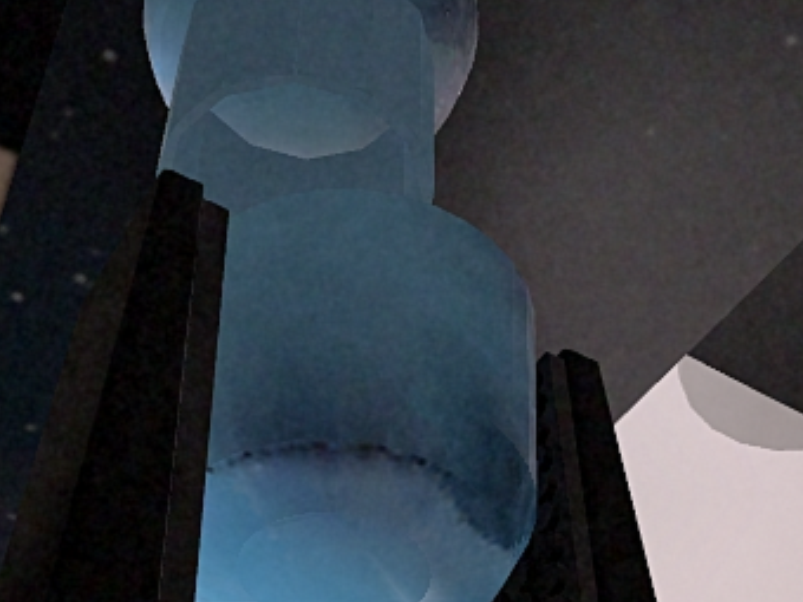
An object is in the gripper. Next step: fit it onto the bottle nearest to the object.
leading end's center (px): (352, 327)
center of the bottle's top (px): (294, 193)
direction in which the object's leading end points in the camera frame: [0.04, -0.72, 0.69]
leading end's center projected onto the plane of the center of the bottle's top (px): (360, 182)

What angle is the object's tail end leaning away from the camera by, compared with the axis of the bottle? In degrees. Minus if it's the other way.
5.2

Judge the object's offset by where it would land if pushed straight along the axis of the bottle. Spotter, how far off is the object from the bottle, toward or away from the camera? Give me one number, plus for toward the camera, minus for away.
+2.3 mm

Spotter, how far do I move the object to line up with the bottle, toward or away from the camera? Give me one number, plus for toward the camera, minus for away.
-2.3 mm
